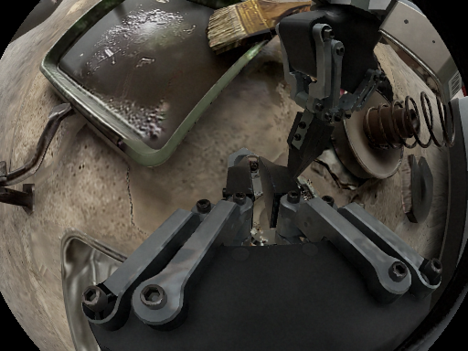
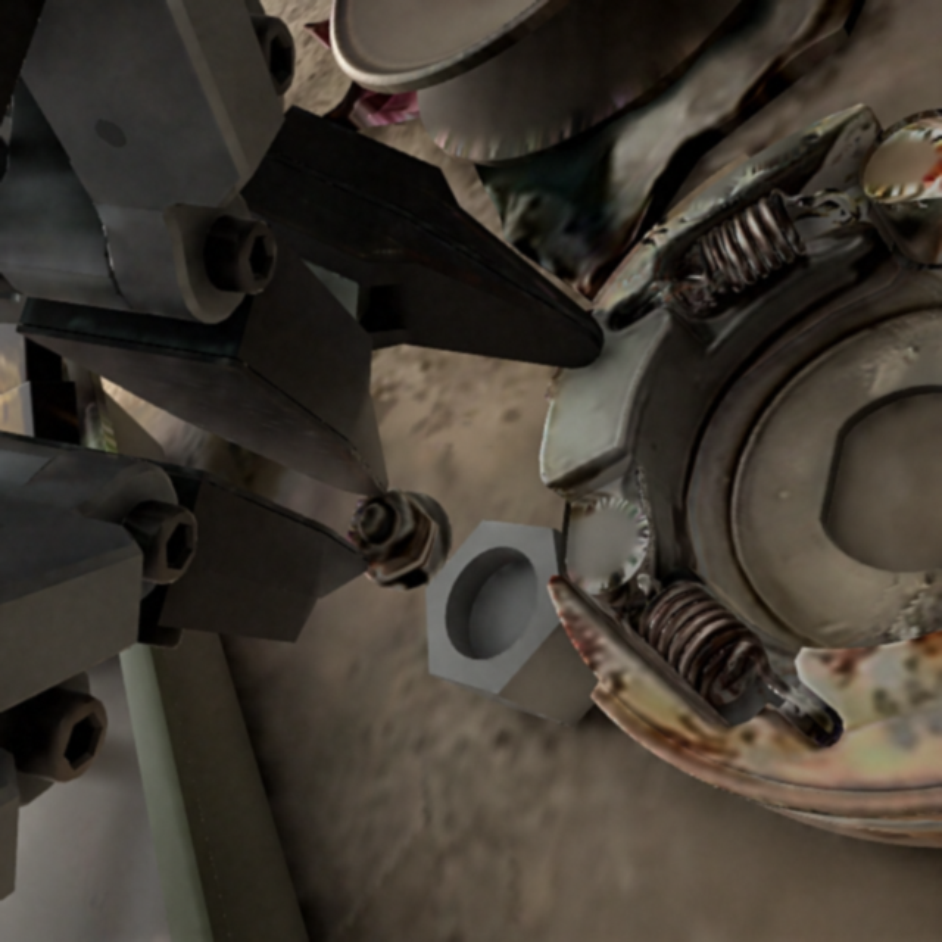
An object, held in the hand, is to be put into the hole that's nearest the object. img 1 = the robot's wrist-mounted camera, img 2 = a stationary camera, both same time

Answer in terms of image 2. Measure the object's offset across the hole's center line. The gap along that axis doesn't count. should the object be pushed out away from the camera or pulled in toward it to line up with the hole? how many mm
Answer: pushed out away from the camera, 1.7 mm
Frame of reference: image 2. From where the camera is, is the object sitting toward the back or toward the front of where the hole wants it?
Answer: front
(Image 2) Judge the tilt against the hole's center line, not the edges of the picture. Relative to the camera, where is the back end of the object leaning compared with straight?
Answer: Toward the camera
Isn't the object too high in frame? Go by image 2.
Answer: Yes
